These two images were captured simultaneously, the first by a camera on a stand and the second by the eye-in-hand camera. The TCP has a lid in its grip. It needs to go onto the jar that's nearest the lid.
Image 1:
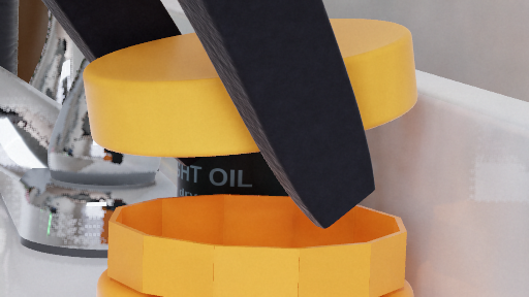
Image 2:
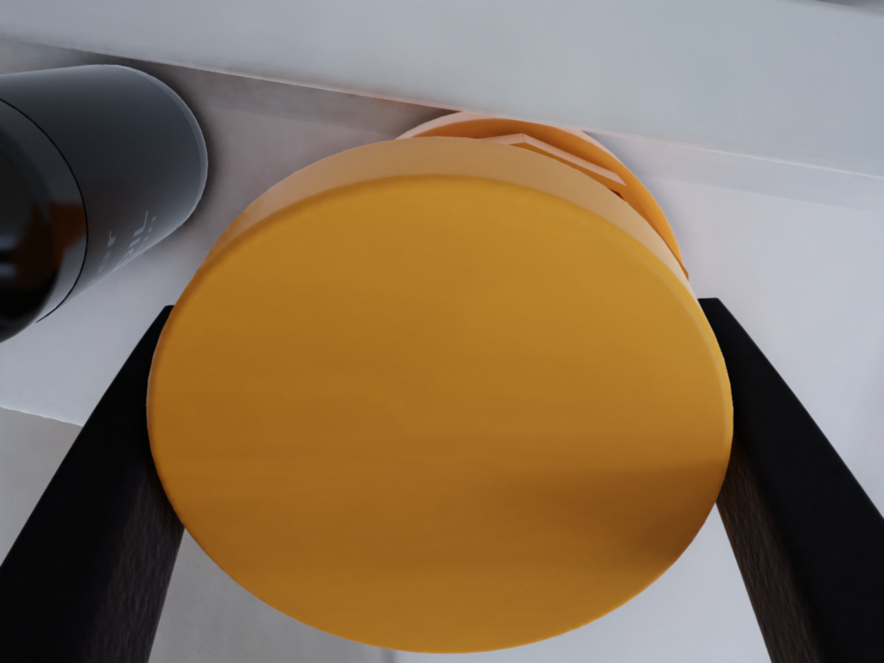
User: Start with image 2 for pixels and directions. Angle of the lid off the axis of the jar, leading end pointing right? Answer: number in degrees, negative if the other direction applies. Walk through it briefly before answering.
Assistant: Leading end at (441, 388)
10 mm back along its center line: (438, 429)
If it were straight, that would be at (437, 417)
The difference has a component of 1.7 px right
At about 7.57 px/mm, that's 1.7 / 7.57 = 0.2 mm
Its tail end leans asin(0.2 / 10) = 1° that way, so its leading end points left
Answer: -1
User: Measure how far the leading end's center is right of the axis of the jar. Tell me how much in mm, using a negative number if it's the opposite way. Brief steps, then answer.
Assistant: Leading end at (441, 388), jar at (492, 345)
Gap along the axis ≈ 21.8 mm
Pushed straight on, it lands at (447, 336)
Its miss has a component of 45.2 px left
Scale that way ≈ 5.99 px/mm
Offset = 45.2 / 5.99 = 7.5 mm
Answer: -7.5
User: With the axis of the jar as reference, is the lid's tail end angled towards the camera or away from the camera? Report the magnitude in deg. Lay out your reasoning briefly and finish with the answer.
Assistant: If it were straight, the lid would be seen about 23° from end-on
It's seen about 33° from end-on
Its tail end leans 33 - 23 = 10° away from the camera, so its leading end points towards the camera
Answer: 10° away
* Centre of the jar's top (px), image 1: (258, 218)
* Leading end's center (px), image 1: (254, 117)
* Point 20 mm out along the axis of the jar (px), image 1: (261, 129)
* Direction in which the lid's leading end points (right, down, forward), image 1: [0.12, 0.97, 0.22]
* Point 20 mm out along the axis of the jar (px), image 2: (493, 392)
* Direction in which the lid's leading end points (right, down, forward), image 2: [0.03, -0.49, 0.87]
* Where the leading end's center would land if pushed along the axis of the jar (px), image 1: (251, 212)
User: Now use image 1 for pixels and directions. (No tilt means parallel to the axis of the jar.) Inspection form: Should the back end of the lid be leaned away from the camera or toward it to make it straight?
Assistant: The back end should be leaned 5° away from the camera.
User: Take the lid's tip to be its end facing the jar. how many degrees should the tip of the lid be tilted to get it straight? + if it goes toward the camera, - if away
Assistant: +5°
